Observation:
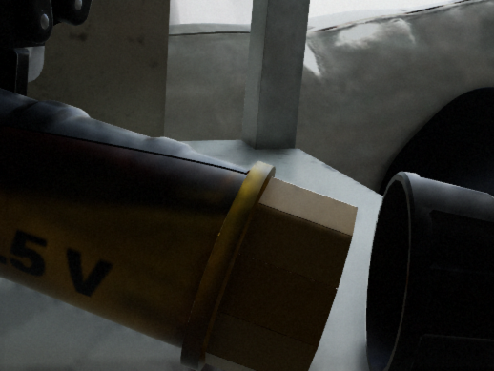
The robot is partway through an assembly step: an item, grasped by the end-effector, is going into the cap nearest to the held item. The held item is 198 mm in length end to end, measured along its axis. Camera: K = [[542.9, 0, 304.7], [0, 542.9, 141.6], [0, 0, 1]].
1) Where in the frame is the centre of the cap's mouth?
(384, 272)
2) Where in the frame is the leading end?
(325, 295)
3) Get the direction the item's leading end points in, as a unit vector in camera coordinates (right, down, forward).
[0.94, 0.33, -0.04]
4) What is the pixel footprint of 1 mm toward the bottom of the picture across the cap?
4.0
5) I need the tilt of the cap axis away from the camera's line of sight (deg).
79°
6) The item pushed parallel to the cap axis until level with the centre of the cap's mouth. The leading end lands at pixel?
(386, 303)
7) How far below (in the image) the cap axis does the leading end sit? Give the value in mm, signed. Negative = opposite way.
7.3
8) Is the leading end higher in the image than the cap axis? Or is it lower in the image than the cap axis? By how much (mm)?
lower, 7.3 mm
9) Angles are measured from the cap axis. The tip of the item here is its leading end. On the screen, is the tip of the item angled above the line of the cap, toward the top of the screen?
No
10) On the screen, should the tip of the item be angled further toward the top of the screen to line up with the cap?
Yes
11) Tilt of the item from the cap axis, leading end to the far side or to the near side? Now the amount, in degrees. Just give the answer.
near side, 1°
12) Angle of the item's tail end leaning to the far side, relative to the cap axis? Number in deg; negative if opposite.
1
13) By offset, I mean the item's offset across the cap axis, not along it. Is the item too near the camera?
Yes
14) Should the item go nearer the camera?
No
